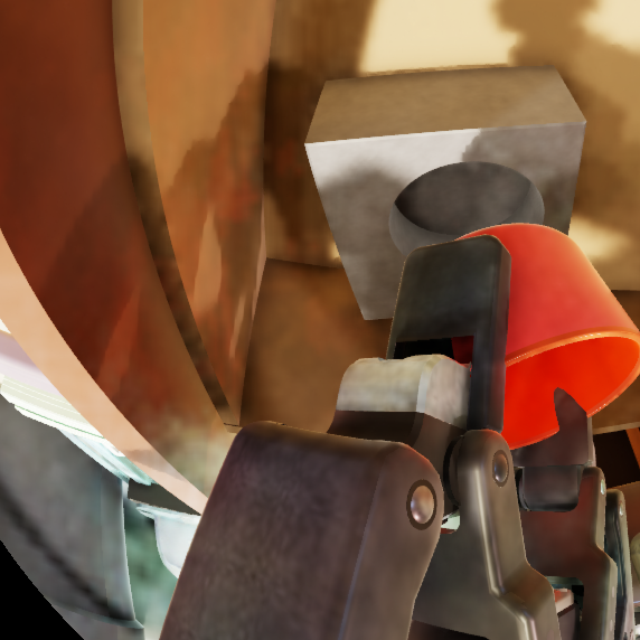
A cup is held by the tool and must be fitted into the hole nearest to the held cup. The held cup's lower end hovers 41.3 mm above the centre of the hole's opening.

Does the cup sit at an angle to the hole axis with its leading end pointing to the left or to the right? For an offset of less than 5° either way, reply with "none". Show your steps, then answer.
Leading end at [490, 289]
30 mm back along its center line: [533, 385]
If it were straight, that would be at [512, 392]
The difference has a component of 22.0 px to the right
At about 4.45 px/mm, that's 22.0 / 4.45 = 4.9 mm
Its back end leans asin(4.9 / 30) = 9° that way, so its leading end points to the left
Final answer: Left

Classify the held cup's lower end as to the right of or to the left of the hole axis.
Right

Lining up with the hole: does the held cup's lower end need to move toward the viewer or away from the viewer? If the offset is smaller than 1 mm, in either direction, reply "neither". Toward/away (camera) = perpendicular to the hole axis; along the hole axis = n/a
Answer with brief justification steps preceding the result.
Leading end at [490, 289], hole at [467, 224]
Gap along the axis ≈ 41.3 mm
Pushed straight in, it lands at [471, 187]
Its miss has a component of 35.8 px toward the viewer
Scale that way ≈ 2.14 px/mm
Offset = 35.8 / 2.14 = 16.7 mm
Final answer: Away
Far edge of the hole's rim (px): [476, 272]
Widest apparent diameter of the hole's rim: 156 px
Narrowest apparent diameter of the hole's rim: 110 px
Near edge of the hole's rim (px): [457, 162]
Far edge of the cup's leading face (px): [499, 335]
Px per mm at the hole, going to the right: 2.8
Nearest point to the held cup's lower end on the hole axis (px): [485, 323]
